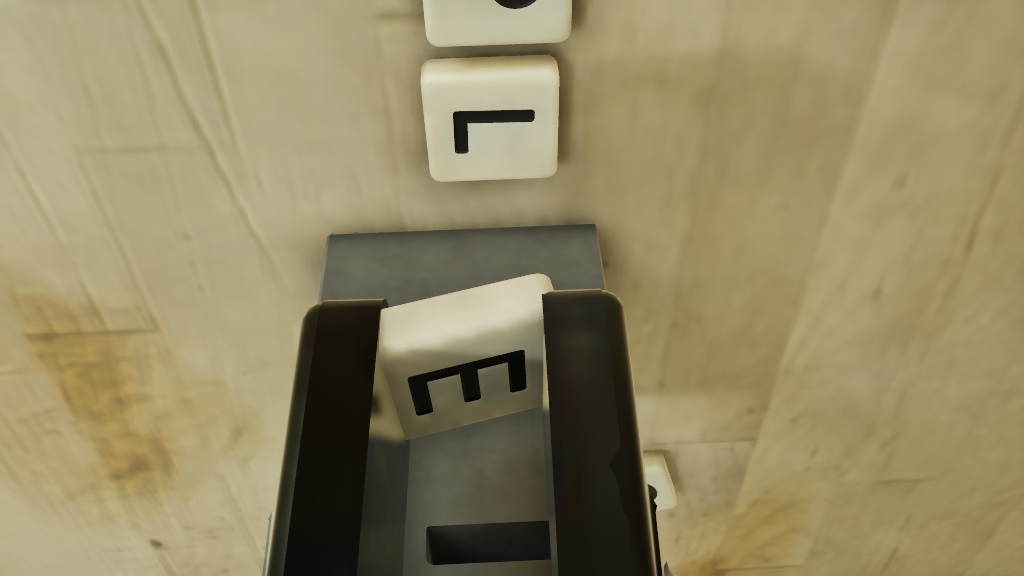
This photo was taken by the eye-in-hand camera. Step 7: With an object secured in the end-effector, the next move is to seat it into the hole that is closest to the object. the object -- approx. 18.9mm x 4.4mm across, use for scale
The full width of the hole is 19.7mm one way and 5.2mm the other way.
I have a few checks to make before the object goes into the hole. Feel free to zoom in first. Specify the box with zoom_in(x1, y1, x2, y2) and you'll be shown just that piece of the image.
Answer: zoom_in(190, 116, 650, 576)
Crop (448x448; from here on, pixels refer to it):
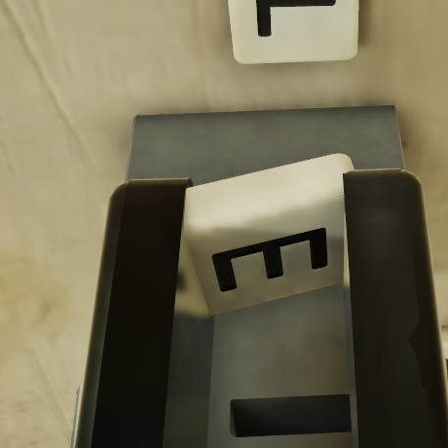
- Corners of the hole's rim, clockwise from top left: (230, 399), (384, 392), (389, 430), (229, 437)
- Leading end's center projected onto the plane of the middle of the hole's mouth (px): (280, 392)

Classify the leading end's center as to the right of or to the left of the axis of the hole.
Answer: Left

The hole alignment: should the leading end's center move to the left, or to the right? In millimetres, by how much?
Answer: 3 mm right
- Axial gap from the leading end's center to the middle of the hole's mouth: 23 mm

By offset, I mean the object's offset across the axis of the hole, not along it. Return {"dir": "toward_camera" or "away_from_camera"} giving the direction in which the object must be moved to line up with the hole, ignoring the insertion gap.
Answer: {"dir": "toward_camera"}

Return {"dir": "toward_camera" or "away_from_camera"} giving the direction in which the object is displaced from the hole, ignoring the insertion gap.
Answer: {"dir": "away_from_camera"}
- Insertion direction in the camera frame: [0.01, 0.69, 0.73]

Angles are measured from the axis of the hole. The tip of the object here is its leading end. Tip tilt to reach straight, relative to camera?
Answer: 9° toward the camera.

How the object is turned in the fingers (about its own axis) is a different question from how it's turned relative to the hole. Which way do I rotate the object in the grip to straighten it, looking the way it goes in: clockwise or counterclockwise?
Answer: clockwise

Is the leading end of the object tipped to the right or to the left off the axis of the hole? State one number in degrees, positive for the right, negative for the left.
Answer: 1

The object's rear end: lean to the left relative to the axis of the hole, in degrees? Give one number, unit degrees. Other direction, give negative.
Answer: 1
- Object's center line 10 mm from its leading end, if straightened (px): (265, 225)

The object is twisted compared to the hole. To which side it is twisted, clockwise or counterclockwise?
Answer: Counterclockwise

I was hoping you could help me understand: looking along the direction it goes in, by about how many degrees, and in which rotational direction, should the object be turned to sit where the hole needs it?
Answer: 12° clockwise
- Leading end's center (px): (270, 284)
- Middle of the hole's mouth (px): (308, 414)
